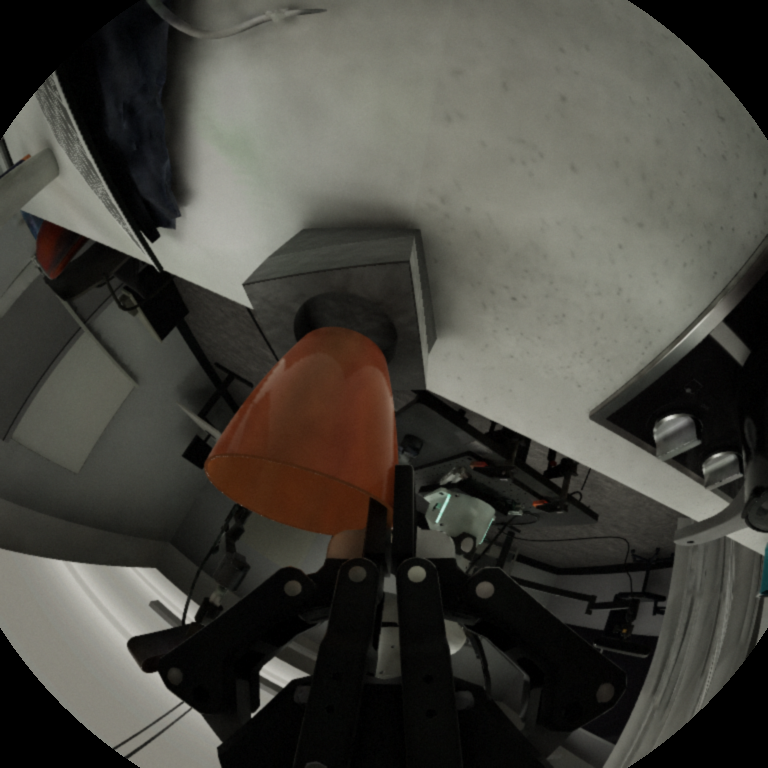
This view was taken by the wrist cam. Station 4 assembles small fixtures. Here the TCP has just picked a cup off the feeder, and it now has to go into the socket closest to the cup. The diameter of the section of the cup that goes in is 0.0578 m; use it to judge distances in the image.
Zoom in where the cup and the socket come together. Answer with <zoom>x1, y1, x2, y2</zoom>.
<zoom>160, 220, 500, 560</zoom>
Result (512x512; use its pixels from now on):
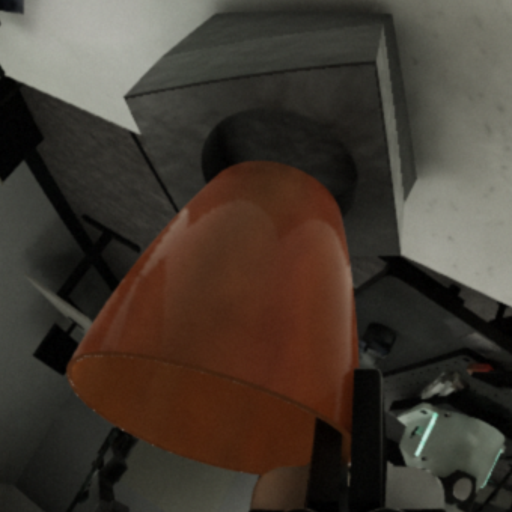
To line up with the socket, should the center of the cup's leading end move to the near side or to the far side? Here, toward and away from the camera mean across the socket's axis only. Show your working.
Leading end at (273,214), socket at (277,177)
Gap along the axis ≈ 13.9 mm
Pushed straight in, it lands at (282,189)
Its miss has a component of 9.4 px to the far side
Scale that way ≈ 2.01 px/mm
Offset = 9.4 / 2.01 = 4.7 mm
So: Near side
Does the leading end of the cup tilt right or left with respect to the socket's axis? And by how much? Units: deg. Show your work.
Leading end at (273,214)
50 mm back along its center line: (234,336)
If it were straight, that would be at (233,335)
The difference has a component of 1.3 px right
At about 3.5 px/mm, that's 1.3 / 3.5 = 0.4 mm
Its tail end leans asin(0.4 / 50) = 0° that way
So: 0 degrees
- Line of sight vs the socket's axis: 42 degrees
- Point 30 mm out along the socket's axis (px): (255,236)
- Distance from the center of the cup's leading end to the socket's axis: 5.6 mm
